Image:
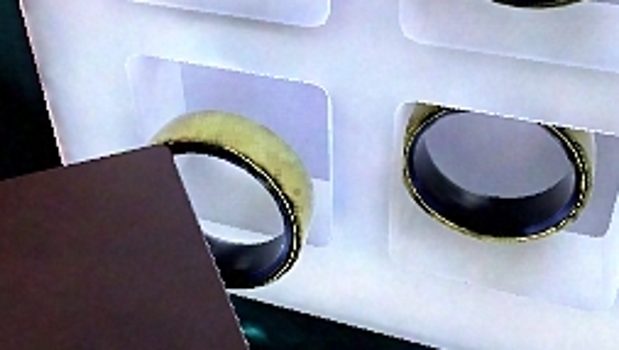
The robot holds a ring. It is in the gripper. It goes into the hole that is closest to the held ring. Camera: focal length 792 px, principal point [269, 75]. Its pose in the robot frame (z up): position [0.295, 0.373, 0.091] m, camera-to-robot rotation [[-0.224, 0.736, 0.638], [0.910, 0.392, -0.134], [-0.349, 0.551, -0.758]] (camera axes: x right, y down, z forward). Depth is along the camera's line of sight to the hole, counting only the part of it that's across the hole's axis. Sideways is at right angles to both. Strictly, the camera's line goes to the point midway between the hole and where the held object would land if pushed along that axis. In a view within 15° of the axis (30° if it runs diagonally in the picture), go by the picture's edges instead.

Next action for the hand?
Swing the ring's rear end 6 degrees away from the camera, pivoting on its leading end. Move the ring 2 mm left. Then slide it straight in.
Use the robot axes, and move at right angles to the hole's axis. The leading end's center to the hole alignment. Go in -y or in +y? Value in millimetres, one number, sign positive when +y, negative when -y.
-2
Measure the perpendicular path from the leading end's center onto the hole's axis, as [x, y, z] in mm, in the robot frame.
[-0.9, -1.8, 0.0]
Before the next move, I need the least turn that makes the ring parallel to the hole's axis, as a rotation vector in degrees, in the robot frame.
[1, 5, 0]
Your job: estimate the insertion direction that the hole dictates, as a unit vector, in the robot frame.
[0.00, 0.00, -1.00]
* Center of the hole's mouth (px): [231, 153]
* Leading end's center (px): [229, 184]
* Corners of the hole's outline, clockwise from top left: [125, 53], [328, 87], [330, 248], [154, 206]
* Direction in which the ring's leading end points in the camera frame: [0.30, -0.49, 0.82]
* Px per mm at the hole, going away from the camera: 5.2
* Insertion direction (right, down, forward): [0.35, -0.55, 0.76]
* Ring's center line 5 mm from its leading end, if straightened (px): [214, 210]
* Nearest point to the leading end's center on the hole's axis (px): [218, 174]
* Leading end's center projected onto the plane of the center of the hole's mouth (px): [241, 163]
